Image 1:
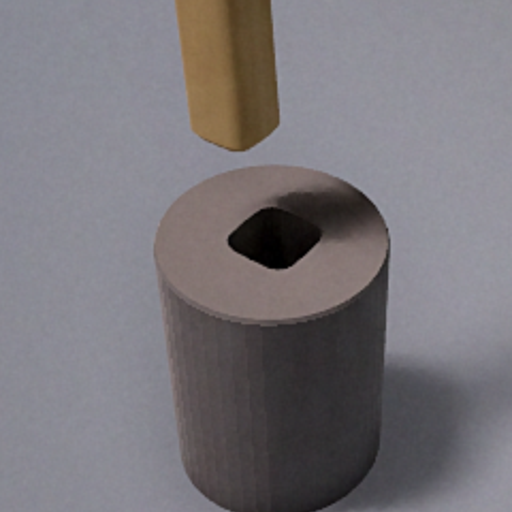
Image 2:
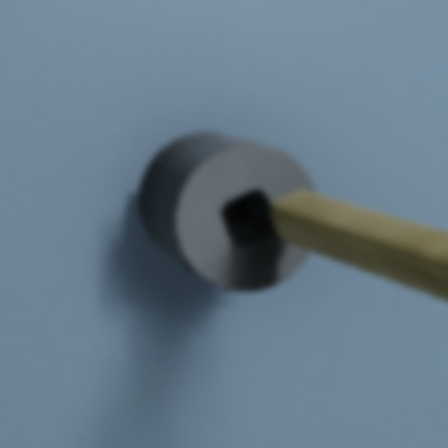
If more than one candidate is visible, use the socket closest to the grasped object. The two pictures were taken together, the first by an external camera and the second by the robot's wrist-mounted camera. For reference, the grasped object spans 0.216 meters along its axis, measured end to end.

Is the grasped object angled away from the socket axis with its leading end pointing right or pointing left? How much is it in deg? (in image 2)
left, 5.5 degrees

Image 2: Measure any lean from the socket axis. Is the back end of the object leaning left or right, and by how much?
Right, 5.5°

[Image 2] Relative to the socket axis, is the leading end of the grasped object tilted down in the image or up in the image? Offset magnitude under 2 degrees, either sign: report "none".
none

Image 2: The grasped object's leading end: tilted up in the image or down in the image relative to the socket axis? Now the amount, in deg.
up, 0.9 degrees

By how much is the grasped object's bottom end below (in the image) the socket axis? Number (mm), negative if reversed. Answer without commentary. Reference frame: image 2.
-1.6

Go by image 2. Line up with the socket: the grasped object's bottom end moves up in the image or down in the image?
down
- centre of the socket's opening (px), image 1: (275, 237)
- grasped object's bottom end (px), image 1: (236, 132)
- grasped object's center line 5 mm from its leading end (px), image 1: (232, 90)
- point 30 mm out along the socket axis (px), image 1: (266, 0)
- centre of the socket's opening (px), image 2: (249, 218)
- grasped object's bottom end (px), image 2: (292, 215)
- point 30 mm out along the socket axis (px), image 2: (296, 239)
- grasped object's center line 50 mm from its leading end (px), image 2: (425, 259)
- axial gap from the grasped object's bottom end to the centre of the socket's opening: 12.3 mm
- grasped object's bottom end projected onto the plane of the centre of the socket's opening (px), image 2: (273, 207)
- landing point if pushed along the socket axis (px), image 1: (242, 220)

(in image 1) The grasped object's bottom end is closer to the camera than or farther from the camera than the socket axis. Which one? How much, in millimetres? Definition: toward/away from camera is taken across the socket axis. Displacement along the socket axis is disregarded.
farther, 2.8 mm

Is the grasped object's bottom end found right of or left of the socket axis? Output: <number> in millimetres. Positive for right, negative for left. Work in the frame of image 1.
-3.2
